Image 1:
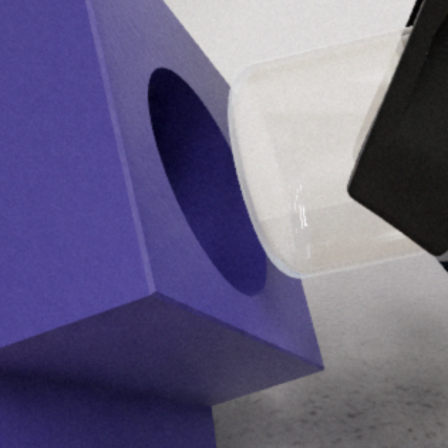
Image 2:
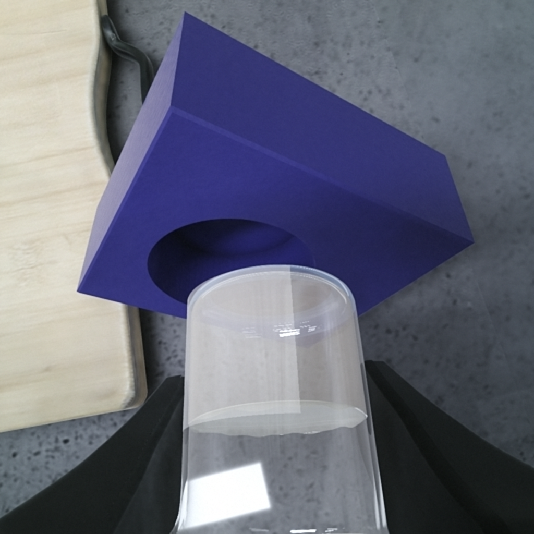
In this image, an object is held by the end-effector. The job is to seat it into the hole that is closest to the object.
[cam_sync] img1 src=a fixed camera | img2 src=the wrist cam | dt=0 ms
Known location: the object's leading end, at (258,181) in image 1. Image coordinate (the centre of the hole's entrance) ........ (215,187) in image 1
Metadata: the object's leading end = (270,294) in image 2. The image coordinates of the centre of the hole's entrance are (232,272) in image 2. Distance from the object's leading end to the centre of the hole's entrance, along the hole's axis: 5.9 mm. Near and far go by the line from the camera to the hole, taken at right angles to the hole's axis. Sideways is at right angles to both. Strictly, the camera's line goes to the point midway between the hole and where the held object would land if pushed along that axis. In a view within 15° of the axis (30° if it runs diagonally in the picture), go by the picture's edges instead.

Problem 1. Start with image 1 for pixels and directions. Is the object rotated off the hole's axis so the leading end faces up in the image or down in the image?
up

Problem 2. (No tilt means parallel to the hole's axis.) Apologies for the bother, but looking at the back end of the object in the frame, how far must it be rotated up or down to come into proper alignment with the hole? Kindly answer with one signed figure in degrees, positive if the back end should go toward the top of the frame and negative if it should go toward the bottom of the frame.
+7°

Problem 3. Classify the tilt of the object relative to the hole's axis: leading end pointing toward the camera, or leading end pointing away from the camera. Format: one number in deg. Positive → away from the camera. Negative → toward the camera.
-2

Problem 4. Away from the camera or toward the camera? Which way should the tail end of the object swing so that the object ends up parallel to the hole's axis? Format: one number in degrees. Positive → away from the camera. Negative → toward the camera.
-2

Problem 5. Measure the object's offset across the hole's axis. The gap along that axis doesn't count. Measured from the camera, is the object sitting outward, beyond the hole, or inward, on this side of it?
Outward

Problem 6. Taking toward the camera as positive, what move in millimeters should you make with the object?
10.4 mm

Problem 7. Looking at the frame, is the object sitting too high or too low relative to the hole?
Too low

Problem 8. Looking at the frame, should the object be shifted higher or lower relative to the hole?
Higher
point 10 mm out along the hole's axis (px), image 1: (262,169)
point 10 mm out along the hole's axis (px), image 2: (231,304)
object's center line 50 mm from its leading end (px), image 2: (281,502)
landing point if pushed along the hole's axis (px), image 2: (270,275)
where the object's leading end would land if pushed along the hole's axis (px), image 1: (232,190)
